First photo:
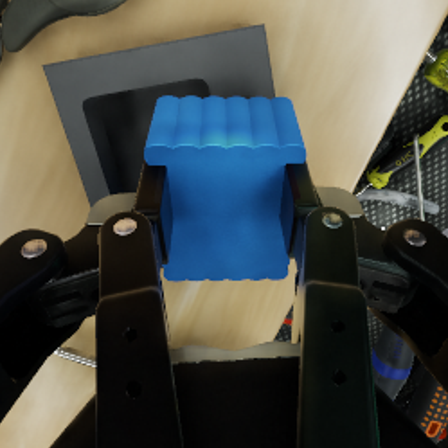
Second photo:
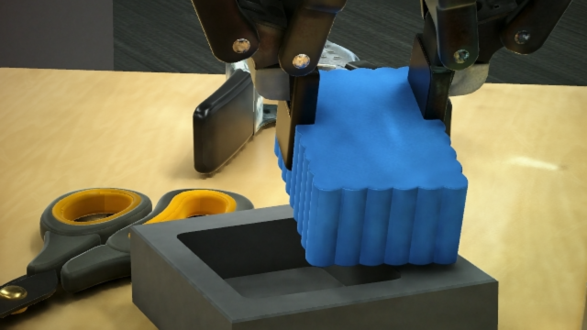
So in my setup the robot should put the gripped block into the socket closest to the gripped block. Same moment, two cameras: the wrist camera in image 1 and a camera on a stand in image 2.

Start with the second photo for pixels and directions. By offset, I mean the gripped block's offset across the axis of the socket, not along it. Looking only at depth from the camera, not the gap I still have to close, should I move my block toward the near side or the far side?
Toward the near side.

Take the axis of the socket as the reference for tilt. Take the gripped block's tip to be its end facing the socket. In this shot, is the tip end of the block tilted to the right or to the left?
It's tilted to the left.

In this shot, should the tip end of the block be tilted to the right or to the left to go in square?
It should be tilted to the right.

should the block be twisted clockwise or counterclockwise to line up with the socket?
counterclockwise

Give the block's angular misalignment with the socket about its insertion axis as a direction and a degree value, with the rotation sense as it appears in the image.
clockwise 11 deg

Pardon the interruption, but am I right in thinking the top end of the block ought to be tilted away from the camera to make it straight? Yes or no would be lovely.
Yes

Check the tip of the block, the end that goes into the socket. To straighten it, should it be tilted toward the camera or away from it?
Toward the camera
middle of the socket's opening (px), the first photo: (164, 169)
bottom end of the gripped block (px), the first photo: (226, 169)
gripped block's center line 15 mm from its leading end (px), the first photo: (227, 196)
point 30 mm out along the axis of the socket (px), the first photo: (151, 196)
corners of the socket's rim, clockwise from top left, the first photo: (79, 99), (207, 75), (239, 230), (127, 250)
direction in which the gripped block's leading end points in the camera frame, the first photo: [-0.07, -0.66, 0.75]
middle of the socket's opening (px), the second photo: (285, 255)
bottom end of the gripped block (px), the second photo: (362, 203)
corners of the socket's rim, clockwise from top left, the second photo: (172, 234), (318, 213), (405, 277), (248, 302)
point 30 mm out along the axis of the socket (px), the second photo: (284, 161)
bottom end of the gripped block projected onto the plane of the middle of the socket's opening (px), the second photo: (363, 244)
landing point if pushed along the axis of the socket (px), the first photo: (226, 159)
